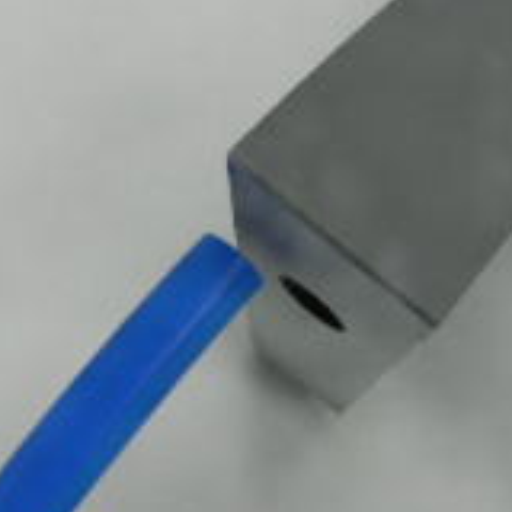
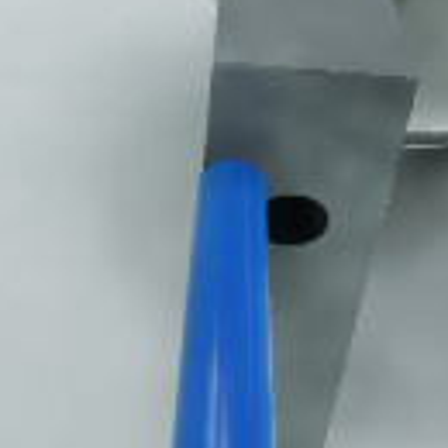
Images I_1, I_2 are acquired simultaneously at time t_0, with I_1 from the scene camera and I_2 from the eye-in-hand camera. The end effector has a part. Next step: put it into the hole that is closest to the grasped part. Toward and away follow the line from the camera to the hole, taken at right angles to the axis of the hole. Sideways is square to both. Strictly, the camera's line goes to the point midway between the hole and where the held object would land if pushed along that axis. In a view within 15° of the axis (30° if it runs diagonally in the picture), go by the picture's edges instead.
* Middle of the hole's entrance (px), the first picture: (311, 304)
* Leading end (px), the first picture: (233, 258)
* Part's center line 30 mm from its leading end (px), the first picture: (38, 484)
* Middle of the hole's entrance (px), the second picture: (290, 220)
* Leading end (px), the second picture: (230, 185)
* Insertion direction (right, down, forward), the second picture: [0.02, -0.50, 0.86]
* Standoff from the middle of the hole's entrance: 3 mm
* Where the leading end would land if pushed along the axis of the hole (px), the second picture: (231, 166)
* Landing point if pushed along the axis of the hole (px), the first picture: (255, 235)
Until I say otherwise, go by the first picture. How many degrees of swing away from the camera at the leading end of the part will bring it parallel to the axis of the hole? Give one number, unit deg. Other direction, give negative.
-3
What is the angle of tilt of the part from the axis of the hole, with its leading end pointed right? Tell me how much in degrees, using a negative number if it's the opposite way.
1
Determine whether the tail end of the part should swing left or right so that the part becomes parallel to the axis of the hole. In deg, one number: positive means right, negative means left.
1
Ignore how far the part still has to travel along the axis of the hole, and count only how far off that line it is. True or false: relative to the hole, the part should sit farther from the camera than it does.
True
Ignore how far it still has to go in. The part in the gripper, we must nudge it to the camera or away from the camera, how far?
Away from the camera, 6 mm.
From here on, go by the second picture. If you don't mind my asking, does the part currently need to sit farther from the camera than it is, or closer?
farther
